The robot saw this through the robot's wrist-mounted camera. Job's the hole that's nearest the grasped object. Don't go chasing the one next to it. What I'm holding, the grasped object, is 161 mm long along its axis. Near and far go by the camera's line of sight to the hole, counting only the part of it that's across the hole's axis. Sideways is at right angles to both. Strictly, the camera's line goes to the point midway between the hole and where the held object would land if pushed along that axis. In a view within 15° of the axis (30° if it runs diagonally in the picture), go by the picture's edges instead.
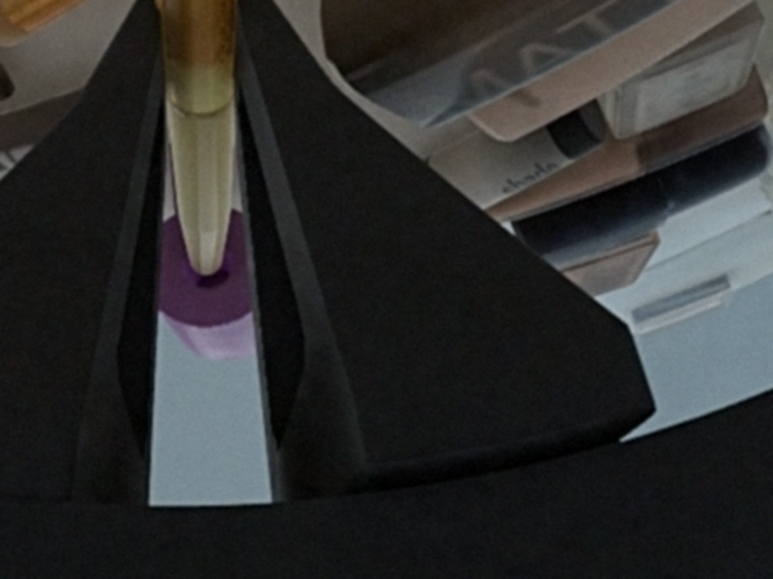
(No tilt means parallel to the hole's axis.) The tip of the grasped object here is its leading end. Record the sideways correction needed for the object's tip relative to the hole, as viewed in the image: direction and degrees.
Right, 6°
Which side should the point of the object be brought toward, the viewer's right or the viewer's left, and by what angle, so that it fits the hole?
The viewer's right, 6°
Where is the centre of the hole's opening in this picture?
(206, 264)
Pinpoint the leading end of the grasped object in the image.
(206, 262)
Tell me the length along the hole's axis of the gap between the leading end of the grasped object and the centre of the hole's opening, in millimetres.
1.8
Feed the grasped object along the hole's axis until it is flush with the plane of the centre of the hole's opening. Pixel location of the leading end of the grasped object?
(207, 264)
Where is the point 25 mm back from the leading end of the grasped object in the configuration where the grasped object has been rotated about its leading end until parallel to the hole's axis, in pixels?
(191, 227)
